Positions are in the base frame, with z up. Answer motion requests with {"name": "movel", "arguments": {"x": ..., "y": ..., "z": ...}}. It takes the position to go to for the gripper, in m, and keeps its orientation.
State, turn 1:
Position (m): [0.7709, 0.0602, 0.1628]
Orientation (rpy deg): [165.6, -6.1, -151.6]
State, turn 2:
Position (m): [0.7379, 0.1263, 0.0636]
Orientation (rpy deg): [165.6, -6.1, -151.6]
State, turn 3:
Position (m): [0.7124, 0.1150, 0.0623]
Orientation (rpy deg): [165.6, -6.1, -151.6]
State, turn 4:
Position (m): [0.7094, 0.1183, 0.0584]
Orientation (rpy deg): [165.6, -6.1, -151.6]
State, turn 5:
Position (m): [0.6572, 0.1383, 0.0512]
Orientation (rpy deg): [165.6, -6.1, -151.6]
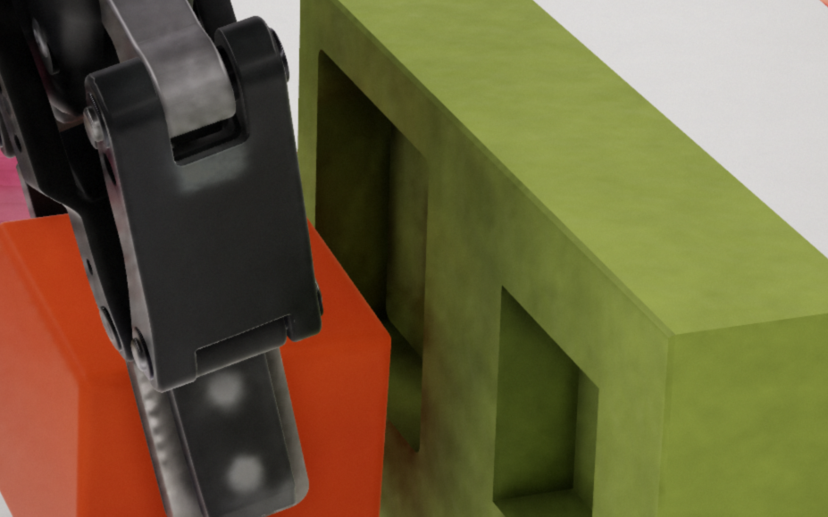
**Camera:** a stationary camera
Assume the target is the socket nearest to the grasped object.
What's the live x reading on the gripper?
0.6572

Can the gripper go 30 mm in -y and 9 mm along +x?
{"name": "movel", "arguments": {"x": 0.6662, "y": 0.1083, "z": 0.0512}}
